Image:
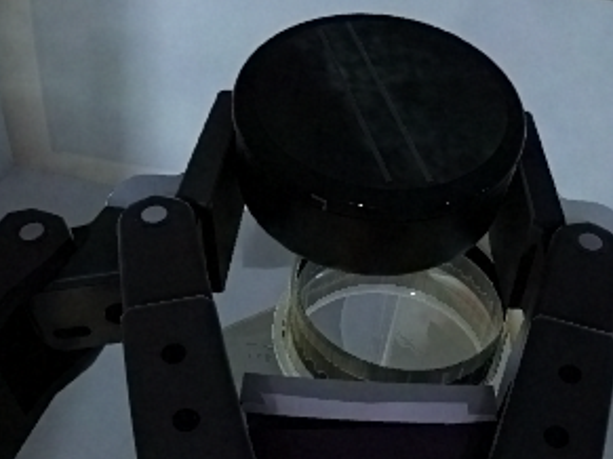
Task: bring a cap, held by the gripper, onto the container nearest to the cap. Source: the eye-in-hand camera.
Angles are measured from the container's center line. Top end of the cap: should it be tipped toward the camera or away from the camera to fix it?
away
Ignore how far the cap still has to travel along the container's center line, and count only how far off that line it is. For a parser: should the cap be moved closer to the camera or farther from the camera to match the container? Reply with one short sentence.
It should be moved closer to the camera.
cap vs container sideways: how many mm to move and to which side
11.1 mm, right
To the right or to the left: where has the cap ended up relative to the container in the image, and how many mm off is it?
To the left, 11.1 mm
